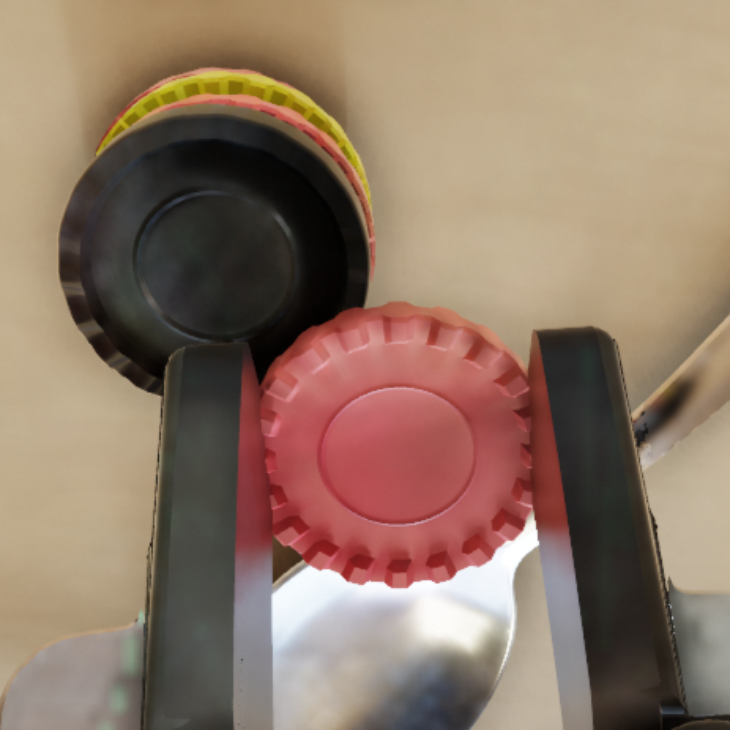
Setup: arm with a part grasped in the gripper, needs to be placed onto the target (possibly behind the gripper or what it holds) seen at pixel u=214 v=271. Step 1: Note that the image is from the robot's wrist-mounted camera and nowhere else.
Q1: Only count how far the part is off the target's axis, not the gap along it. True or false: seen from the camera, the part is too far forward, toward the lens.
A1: False
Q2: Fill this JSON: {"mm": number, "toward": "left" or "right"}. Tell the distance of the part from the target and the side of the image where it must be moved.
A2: {"mm": 20.1, "toward": "left"}
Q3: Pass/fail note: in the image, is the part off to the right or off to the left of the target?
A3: Off to the right
